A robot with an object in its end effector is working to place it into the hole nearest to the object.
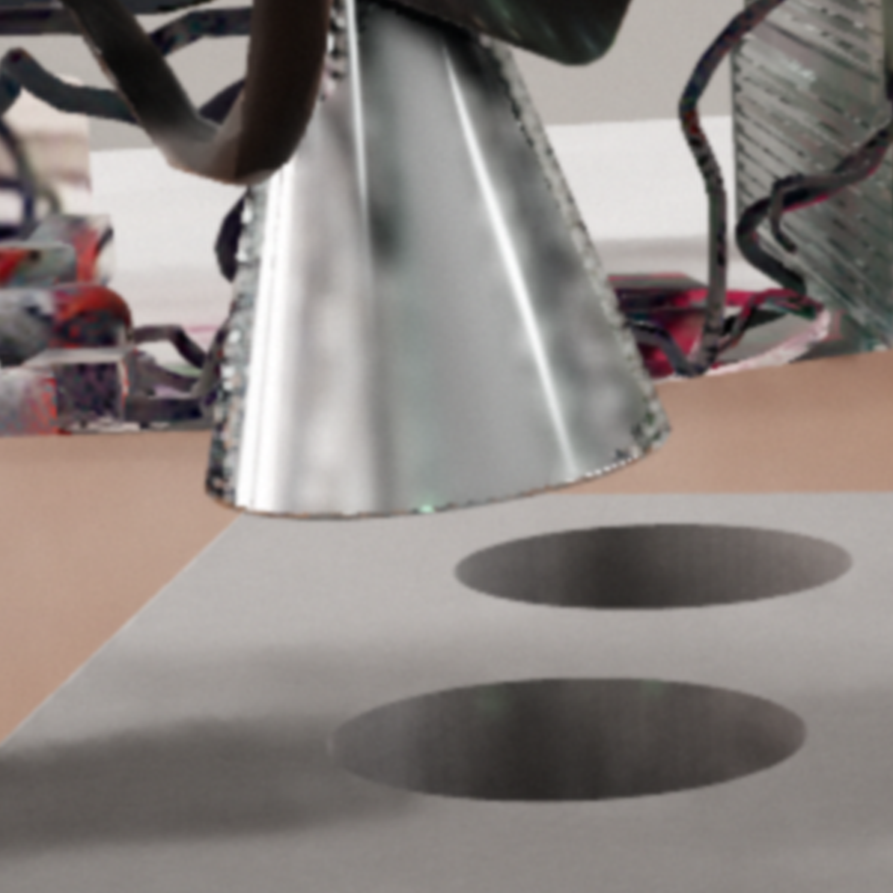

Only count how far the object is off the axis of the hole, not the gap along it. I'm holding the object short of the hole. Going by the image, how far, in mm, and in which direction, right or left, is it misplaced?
11.2 mm, left
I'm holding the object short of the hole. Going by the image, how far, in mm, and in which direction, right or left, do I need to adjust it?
11.2 mm, right
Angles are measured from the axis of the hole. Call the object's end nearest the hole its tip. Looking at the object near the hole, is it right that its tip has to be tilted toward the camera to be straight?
Yes
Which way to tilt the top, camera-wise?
Away from the camera.
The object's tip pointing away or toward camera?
away
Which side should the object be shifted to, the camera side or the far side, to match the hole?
The far side, 2.5 mm.
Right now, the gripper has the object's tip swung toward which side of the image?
Right
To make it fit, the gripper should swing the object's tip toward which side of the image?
Left
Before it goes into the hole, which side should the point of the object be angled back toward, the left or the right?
It should be angled back toward the left.
